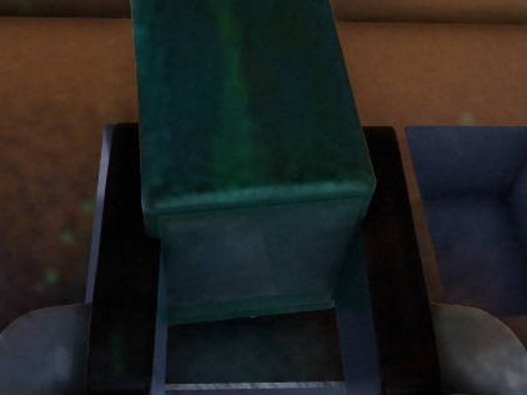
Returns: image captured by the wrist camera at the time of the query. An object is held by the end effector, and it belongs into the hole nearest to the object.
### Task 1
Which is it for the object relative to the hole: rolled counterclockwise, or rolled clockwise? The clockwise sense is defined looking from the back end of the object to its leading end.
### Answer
Counterclockwise
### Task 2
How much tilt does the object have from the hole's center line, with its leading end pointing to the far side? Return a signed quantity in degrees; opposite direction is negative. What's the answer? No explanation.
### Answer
5
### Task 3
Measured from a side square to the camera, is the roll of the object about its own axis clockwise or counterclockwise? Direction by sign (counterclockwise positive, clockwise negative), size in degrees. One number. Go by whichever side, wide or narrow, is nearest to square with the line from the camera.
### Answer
9
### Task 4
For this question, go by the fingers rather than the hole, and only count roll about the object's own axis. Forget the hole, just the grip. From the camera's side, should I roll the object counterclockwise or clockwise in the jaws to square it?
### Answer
clockwise
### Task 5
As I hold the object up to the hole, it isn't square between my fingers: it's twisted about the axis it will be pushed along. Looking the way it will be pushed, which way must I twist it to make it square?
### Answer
Clockwise
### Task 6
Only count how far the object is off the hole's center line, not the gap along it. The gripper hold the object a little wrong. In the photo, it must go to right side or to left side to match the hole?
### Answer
Left side
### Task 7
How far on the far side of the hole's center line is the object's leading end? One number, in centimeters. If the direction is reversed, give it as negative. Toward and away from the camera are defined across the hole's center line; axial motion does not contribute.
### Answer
-0.3
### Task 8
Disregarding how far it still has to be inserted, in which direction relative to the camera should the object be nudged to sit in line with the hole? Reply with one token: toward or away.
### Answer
away
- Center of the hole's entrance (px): [175, 211]
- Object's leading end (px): [233, 207]
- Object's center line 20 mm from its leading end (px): [236, 139]
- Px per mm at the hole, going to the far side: 4.6
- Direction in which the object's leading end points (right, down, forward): [-0.04, 0.57, 0.82]
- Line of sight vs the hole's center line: 36 deg
